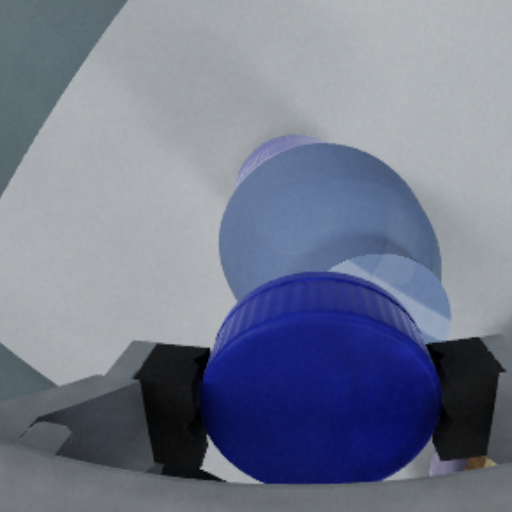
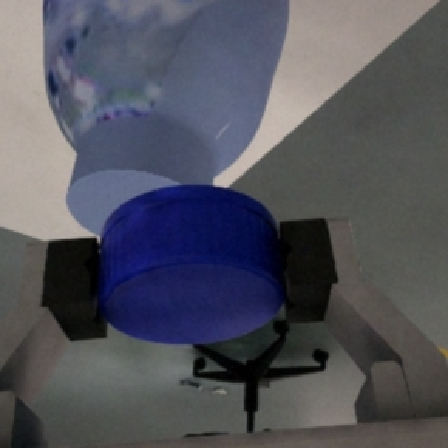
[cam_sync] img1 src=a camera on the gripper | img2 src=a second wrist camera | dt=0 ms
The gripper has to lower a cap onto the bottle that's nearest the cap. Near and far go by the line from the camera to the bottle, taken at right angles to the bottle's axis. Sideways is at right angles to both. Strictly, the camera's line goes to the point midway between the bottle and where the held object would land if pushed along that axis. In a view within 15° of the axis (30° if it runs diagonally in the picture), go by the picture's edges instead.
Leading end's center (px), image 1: (318, 364)
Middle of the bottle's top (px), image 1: (376, 329)
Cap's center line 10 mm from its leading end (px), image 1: (319, 392)
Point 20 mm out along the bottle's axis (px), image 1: (404, 371)
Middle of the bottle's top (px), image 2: (138, 213)
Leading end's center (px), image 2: (190, 239)
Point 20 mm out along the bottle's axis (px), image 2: (127, 286)
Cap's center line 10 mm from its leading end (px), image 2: (192, 276)
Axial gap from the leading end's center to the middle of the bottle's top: 8.9 mm
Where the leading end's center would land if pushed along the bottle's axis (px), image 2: (193, 207)
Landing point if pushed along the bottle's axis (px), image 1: (312, 345)

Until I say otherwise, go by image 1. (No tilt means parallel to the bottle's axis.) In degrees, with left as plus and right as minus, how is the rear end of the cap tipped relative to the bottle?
+8°

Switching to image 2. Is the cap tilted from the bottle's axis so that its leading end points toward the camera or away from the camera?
Away

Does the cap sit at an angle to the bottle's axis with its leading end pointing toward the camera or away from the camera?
Away
